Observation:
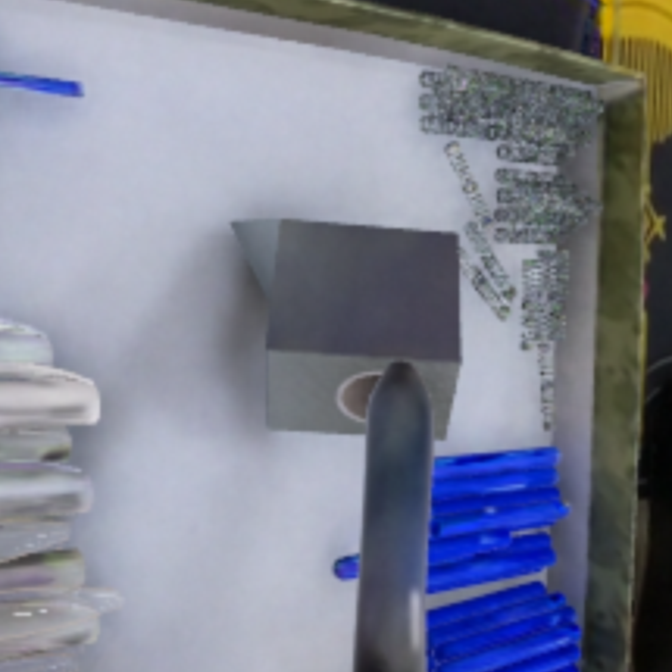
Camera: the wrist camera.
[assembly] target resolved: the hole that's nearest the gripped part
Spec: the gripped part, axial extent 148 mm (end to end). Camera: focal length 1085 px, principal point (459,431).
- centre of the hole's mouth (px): (377,398)
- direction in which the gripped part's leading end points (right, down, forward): [-0.02, -0.74, 0.67]
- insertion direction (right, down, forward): [-0.02, -0.81, 0.59]
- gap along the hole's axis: 9.4 mm
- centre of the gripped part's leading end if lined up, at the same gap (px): (376,433)
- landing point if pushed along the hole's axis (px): (401,334)
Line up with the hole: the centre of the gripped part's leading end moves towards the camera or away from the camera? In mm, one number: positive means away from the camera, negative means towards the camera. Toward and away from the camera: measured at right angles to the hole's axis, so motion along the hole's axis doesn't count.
21.2
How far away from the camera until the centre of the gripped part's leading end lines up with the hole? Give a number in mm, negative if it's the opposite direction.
21.2
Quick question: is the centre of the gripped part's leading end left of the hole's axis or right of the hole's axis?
right
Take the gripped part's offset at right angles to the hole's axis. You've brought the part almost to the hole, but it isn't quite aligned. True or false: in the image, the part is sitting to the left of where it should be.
False
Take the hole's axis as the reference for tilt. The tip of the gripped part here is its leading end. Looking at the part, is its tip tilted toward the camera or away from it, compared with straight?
away
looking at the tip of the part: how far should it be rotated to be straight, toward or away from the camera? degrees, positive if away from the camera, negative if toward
-6°
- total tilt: 6°
